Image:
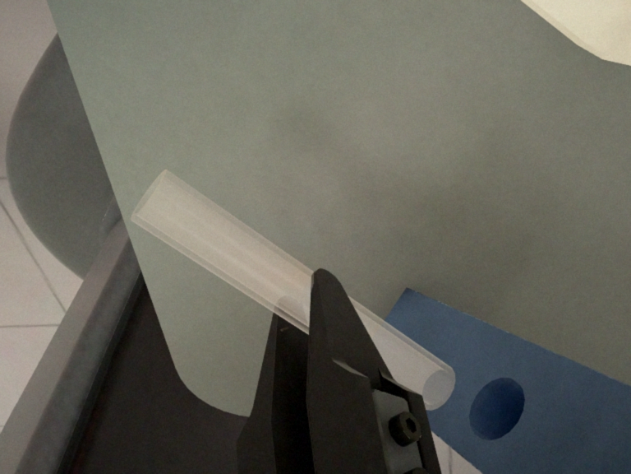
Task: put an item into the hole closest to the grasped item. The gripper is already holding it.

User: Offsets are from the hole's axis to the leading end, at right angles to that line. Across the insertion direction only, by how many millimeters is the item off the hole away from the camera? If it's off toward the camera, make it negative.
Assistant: +6 mm
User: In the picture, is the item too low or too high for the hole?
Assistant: It's too low in the picture.
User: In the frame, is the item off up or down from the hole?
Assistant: down
